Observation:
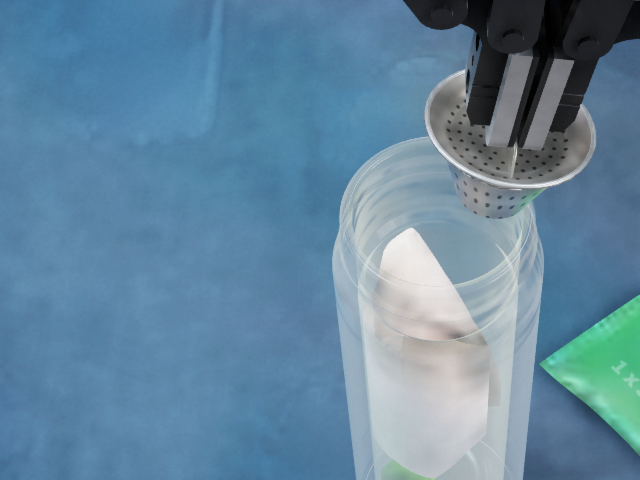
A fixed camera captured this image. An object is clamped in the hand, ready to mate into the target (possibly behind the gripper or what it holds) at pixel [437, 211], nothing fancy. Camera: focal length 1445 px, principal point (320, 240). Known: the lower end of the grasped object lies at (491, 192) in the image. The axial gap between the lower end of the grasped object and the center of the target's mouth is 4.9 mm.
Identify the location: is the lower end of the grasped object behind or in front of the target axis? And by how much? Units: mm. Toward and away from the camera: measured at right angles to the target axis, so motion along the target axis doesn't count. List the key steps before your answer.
Leading end at (491, 192), target at (437, 211)
Gap along the axis ≈ 4.9 mm
Pushed straight in, it lands at (490, 202)
Its miss has a component of 10.2 px away from the viewer
Scale that way ≈ 2.89 px/mm
Offset = 10.2 / 2.89 = 3.5 mm
Answer: 3.5 mm behind

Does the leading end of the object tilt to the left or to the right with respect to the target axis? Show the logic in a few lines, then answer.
Leading end at (491, 192)
10 mm back along its center line: (498, 167)
If it were straight, that would be at (492, 171)
The difference has a component of 6.0 px to the right
At about 3.66 px/mm, that's 6.0 / 3.66 = 1.6 mm
Its tail end leans asin(1.6 / 10) = 9° that way, so its leading end points to the left
Answer: left

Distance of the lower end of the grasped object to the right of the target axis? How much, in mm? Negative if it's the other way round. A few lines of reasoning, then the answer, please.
Leading end at (491, 192), target at (437, 211)
Gap along the axis ≈ 4.9 mm
Pushed straight in, it lands at (490, 202)
Its miss has a component of 53.5 px to the right
Scale that way ≈ 3.55 px/mm
Offset = 53.5 / 3.55 = 15.1 mm
Answer: 15.1

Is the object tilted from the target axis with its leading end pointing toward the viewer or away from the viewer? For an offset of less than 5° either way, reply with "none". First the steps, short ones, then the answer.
If it were straight, the object would be seen about 36° from end-on
It's seen about 45° from end-on
Its tail end leans 45 - 36 = 9° away from the viewer, so its leading end points toward the viewer
Answer: toward

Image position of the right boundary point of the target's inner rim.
(524, 213)

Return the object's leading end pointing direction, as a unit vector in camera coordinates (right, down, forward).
[-0.10, 0.65, 0.75]
